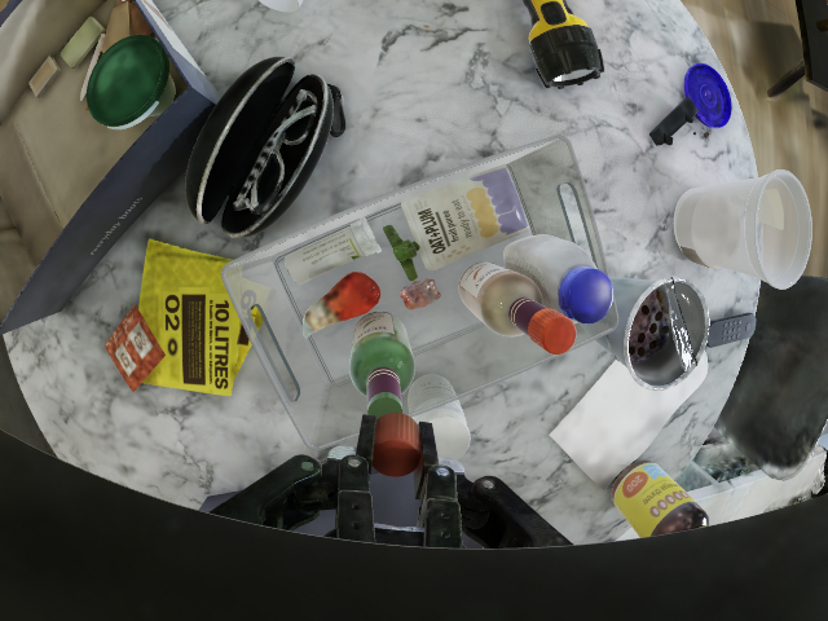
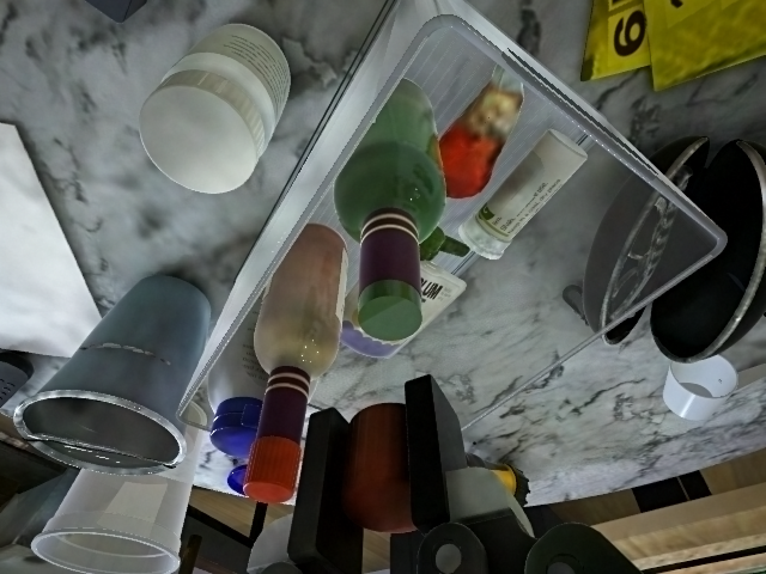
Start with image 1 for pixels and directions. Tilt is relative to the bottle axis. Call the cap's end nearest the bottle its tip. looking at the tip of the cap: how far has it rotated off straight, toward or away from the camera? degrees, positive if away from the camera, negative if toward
-7°

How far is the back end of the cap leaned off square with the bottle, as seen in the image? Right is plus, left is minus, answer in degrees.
-4°

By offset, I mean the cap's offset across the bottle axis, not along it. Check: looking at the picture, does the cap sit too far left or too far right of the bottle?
Too far right

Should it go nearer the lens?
No

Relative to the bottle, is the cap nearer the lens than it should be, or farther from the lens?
Nearer

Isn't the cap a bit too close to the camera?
Yes
